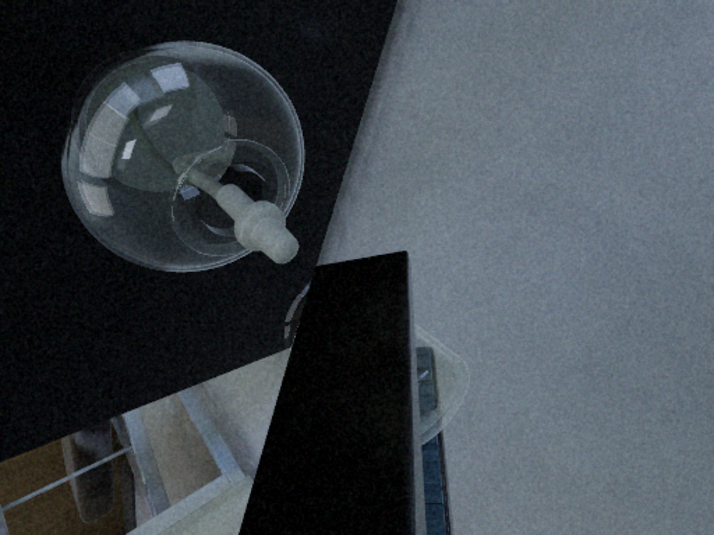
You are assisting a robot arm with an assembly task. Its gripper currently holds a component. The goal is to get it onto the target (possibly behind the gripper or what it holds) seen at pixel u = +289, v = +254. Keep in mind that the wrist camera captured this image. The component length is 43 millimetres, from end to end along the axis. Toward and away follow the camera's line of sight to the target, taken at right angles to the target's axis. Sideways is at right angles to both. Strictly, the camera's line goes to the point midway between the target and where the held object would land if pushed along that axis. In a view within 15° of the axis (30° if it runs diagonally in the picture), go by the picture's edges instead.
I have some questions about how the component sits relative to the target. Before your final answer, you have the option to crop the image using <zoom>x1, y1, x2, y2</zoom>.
<zoom>250, 210, 420, 380</zoom>
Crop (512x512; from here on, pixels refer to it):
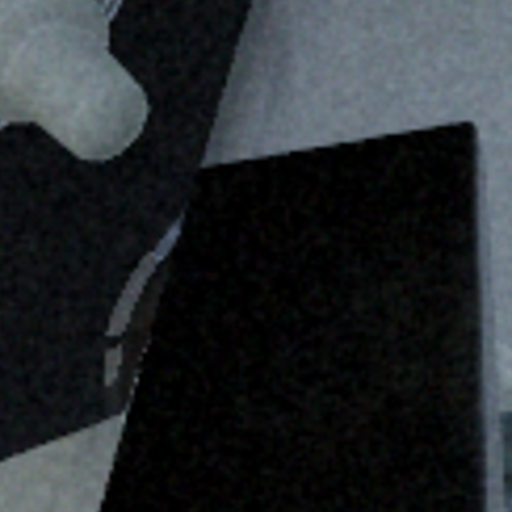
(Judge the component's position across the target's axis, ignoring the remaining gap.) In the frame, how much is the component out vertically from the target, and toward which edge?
3.5 mm, toward the bottom edge
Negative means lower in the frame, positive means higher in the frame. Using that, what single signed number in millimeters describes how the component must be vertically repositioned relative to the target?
+3.5 mm
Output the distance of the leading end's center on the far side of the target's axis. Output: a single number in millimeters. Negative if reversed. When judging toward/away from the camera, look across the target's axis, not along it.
3.0
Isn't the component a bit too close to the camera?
No
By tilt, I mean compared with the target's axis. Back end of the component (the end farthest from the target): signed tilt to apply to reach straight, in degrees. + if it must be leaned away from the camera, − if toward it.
15°
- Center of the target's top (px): [118, 131]
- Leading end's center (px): [260, 319]
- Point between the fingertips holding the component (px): [395, 344]
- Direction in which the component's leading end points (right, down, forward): [-0.57, -0.40, 0.71]
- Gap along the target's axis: 26.8 mm
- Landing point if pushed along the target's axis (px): [108, 166]
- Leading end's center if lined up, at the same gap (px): [275, 283]
